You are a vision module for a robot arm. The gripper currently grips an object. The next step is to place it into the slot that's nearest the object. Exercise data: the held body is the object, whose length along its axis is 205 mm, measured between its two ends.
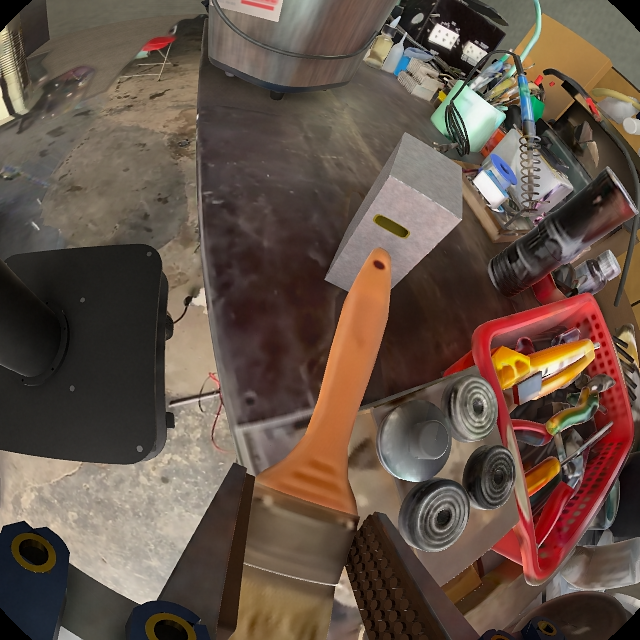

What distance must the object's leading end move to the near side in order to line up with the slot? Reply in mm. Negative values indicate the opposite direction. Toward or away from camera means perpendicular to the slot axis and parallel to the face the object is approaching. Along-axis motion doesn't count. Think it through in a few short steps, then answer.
Leading end at (382, 250), slot at (391, 226)
Gap along the axis ≈ 18.9 mm
Pushed straight in, it lands at (388, 229)
Its miss has a component of 3.4 px to the far side
Scale that way ≈ 1.26 px/mm
Offset = 3.4 / 1.26 = 2.7 mm
Answer: 2.7

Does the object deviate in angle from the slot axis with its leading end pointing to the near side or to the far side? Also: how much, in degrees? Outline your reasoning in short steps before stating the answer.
Leading end at (382, 250)
50 mm back along its center line: (363, 318)
If it were straight, that would be at (357, 326)
The difference has a component of 7.7 px to the near side
At about 1.12 px/mm, that's 7.7 / 1.12 = 6.9 mm
Its tail end leans asin(6.9 / 50) = 8° that way, so its leading end points to the far side
Answer: 8° to the far side
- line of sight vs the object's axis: 38°
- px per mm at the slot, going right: 1.7
